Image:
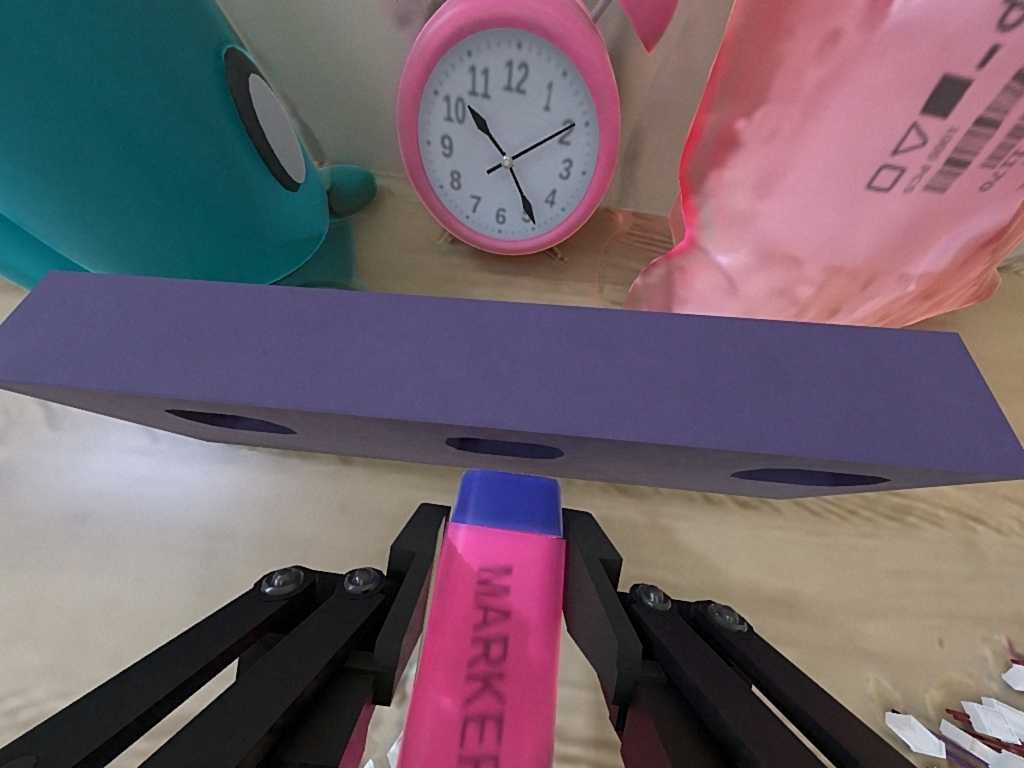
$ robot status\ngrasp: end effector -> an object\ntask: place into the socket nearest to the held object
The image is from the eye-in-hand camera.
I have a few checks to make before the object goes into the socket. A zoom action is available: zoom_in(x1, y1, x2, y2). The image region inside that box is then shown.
zoom_in(290, 228, 830, 768)
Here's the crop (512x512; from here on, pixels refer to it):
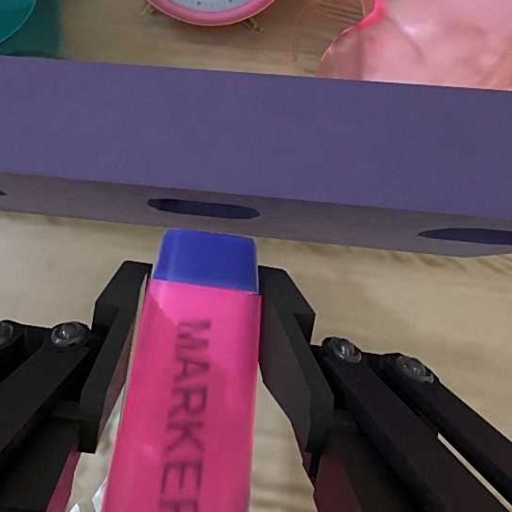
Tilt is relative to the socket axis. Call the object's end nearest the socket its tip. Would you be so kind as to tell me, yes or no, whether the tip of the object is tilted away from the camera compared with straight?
Yes
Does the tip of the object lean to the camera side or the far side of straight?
It leans to the far side, by 4°.
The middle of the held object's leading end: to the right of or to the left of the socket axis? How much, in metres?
right, 0.0025 m
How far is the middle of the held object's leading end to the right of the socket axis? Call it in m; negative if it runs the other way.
0.0025
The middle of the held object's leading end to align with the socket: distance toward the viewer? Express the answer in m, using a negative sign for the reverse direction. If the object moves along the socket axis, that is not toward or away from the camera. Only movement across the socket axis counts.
0.0000
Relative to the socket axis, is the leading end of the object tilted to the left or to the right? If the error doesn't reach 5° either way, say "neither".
neither
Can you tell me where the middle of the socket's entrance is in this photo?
[202, 209]
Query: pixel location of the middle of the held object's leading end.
[210, 237]
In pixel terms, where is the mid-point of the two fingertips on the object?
[201, 293]
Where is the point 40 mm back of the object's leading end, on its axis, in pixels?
[186, 456]
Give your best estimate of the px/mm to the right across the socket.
3.9
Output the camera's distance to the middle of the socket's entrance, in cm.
7.8 cm
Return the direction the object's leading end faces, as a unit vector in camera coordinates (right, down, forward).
[0.11, -0.88, 0.46]
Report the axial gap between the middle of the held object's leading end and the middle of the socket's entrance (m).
0.0067 m
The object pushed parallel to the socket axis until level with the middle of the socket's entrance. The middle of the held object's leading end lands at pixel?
[212, 210]
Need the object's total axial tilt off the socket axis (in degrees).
4°
